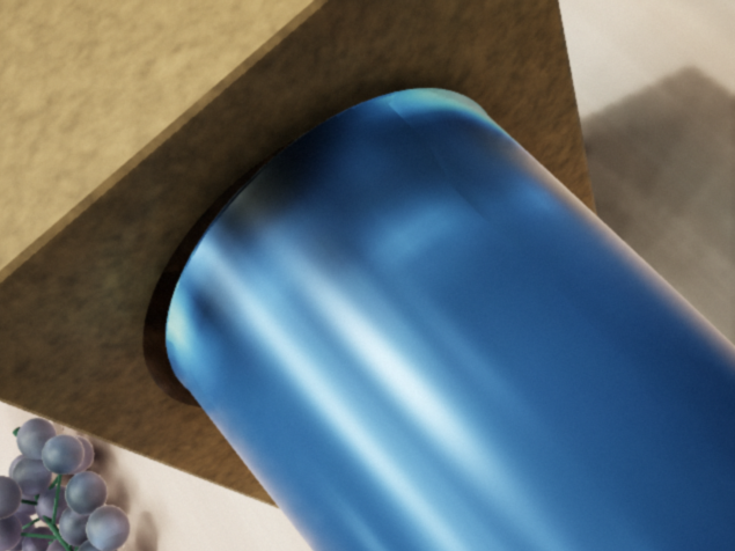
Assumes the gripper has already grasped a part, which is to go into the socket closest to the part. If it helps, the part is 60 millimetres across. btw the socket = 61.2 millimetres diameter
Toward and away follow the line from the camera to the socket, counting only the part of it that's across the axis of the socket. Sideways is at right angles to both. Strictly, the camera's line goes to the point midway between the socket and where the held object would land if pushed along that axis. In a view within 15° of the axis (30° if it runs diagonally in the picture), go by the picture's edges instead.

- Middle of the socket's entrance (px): (321, 272)
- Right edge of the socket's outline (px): (467, 145)
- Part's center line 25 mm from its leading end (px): (448, 372)
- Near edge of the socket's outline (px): (237, 179)
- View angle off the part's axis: 60°
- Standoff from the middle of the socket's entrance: 3.8 mm
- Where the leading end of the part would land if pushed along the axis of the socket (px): (327, 240)
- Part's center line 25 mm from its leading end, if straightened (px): (445, 373)
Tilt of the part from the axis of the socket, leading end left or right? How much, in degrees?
1° left
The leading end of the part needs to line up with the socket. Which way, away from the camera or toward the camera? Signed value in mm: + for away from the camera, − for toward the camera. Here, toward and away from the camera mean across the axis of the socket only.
5.7
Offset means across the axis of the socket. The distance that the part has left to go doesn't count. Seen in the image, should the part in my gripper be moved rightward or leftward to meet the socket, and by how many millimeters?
Leftward, 3.9 mm
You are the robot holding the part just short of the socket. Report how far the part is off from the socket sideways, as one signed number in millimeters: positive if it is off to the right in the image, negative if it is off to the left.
+3.9 mm
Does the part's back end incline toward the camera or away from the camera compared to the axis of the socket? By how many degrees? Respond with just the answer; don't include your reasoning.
1° away
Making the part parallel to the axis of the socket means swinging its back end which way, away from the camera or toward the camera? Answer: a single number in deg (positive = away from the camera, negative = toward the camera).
-1
